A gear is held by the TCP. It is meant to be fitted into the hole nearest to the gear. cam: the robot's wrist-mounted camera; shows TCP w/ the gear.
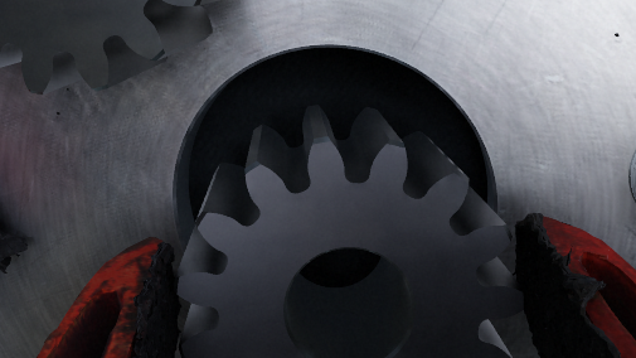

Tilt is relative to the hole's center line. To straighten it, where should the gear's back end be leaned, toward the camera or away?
It should be leaned away from the camera.

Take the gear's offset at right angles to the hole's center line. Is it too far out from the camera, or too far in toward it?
Too far out from the camera, 3.7 mm.

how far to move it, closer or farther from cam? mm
closer, 3.7 mm

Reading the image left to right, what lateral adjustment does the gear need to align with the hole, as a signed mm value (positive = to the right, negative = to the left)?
-2.0 mm

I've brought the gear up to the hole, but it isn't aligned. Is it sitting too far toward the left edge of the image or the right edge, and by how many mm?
The right edge, 2.0 mm

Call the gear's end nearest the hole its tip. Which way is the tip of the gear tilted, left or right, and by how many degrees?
Left, 7 degrees

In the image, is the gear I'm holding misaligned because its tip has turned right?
No
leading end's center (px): (334, 239)
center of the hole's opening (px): (329, 205)
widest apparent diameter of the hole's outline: 322 px
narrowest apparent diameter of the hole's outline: 300 px
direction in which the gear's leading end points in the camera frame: [0.01, -0.13, 0.99]
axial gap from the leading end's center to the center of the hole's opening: 4.0 mm
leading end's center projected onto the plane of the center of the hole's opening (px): (336, 230)
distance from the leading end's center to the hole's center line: 4.2 mm
